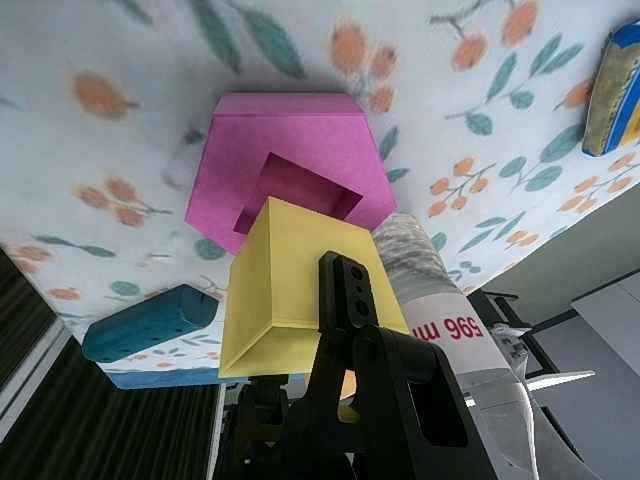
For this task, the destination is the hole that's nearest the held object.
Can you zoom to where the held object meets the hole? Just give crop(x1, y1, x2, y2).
crop(130, 60, 510, 440)
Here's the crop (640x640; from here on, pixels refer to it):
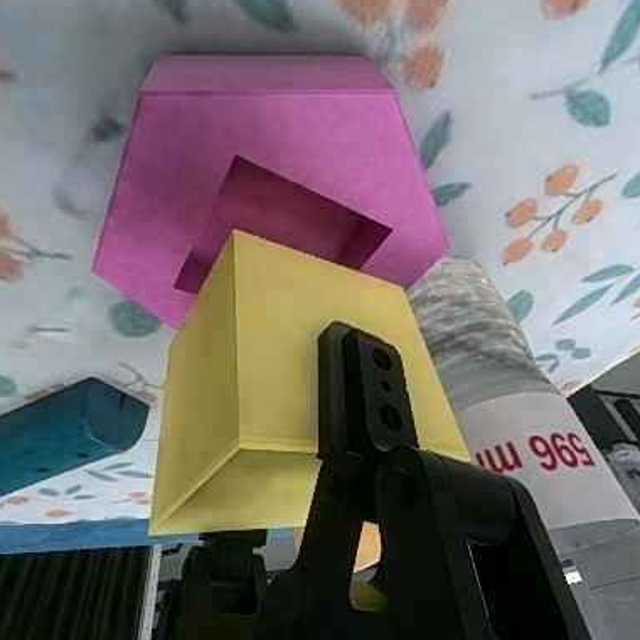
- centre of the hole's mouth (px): (281, 259)
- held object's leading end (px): (283, 317)
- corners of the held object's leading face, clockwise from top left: (234, 226), (402, 287), (313, 373), (168, 347)
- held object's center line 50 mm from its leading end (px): (297, 438)
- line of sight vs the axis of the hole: 40 degrees
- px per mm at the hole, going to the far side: 1.8
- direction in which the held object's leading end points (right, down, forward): [-0.15, -0.76, 0.63]
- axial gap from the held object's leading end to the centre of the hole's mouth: 26.0 mm
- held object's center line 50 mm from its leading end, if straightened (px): (295, 434)
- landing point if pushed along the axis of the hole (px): (279, 275)

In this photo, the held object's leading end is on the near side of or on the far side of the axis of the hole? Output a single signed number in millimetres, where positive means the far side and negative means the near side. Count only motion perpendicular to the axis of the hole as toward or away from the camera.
9.0

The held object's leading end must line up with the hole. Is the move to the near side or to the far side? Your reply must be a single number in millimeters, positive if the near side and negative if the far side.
9.0

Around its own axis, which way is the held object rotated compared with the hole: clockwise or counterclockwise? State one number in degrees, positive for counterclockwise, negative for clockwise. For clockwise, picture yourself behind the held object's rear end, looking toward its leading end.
0

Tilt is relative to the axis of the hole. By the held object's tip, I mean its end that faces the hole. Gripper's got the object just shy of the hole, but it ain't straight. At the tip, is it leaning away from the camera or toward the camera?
Toward

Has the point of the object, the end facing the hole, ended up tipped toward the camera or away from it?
Toward the camera

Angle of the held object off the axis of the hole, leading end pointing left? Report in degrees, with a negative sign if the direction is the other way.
1

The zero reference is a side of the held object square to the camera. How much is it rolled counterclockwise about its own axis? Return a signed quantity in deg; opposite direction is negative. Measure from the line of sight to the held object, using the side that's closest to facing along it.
-32

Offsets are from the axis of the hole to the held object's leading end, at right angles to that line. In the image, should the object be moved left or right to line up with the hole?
Right
